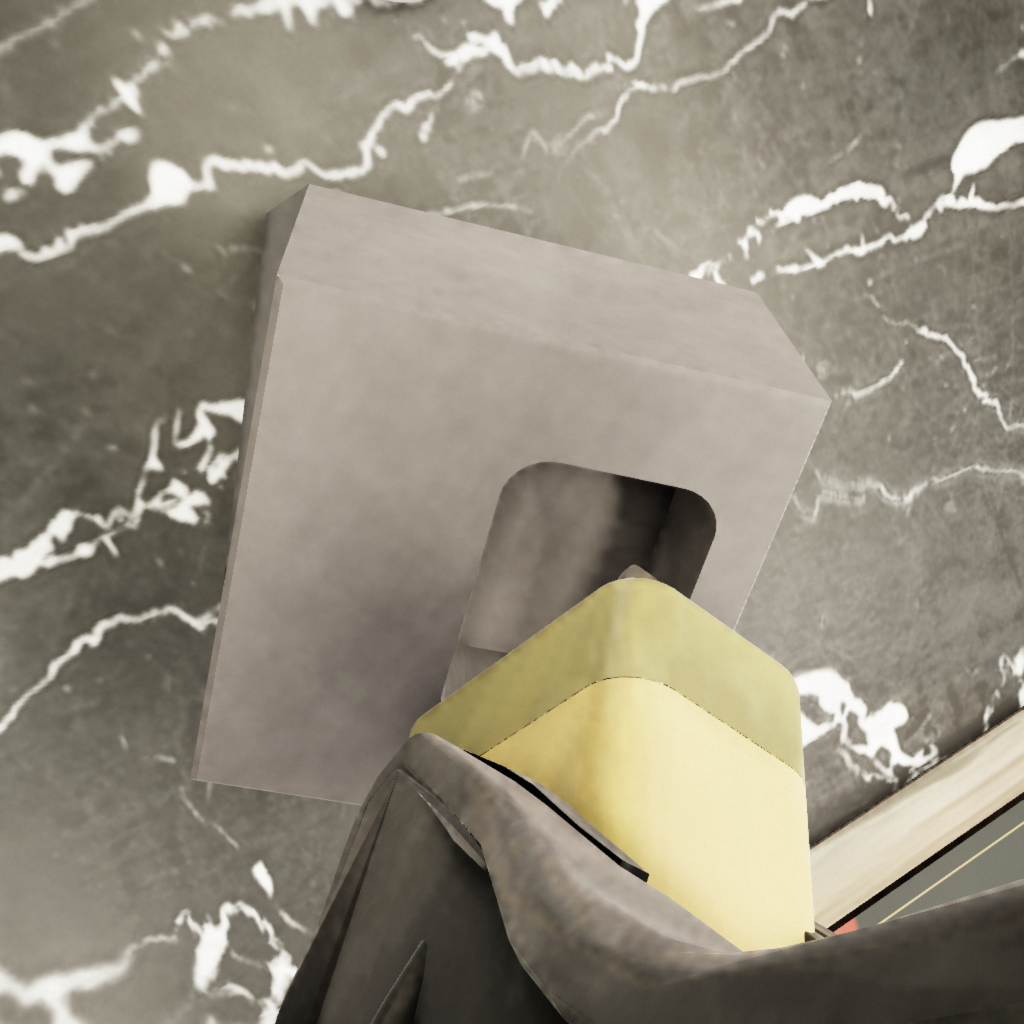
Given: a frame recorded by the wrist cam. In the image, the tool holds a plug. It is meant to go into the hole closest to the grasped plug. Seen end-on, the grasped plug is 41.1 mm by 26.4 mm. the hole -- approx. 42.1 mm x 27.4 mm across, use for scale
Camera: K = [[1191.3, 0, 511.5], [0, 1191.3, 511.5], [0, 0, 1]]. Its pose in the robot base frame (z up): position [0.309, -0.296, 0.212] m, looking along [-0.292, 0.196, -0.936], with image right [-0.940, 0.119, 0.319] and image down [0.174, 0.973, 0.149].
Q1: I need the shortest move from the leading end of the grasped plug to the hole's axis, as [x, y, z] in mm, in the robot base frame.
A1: [3.0, 6.1, -3.1]

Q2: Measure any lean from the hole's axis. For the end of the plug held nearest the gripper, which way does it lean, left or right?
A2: left

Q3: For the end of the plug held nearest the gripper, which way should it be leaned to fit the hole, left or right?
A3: right

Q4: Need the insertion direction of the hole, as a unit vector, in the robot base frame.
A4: [-0.29, -0.32, -0.90]

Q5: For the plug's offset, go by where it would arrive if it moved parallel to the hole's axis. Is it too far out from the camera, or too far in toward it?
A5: Too far in toward the camera, 6.1 mm.

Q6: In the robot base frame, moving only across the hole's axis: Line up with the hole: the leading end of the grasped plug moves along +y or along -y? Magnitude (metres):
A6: +y, 0.0061 m

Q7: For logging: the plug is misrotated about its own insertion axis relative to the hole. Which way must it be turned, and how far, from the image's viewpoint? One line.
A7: counterclockwise 25 degrees

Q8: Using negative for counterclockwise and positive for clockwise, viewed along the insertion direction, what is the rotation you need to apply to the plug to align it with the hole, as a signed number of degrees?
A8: -25°

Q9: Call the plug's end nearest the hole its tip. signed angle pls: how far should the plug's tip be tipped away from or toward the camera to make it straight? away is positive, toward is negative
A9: +11°

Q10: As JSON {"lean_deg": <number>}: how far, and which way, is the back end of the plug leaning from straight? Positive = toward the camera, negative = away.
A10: {"lean_deg": -11}

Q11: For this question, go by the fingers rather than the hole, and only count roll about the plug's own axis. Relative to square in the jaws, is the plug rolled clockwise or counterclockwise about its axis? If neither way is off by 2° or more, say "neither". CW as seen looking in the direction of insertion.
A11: clockwise

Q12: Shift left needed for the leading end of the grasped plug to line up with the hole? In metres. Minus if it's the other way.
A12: 0.0043

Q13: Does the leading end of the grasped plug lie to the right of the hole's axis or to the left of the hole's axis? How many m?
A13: right, 0.0043 m

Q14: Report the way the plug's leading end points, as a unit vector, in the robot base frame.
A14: [-0.45, -0.50, -0.74]

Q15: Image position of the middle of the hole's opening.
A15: (573, 617)

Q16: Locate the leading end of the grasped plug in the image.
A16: (605, 599)

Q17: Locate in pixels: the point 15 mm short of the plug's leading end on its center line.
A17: (596, 697)

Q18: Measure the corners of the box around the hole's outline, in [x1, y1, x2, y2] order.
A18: [432, 452, 730, 758]

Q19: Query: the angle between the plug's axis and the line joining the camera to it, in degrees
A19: 47°

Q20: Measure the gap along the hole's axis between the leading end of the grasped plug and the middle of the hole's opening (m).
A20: 0.0062 m

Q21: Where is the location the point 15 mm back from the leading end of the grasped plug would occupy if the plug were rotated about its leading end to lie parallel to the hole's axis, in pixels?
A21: (622, 676)

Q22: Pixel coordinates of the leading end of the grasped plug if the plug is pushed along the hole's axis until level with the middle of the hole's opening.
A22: (599, 571)
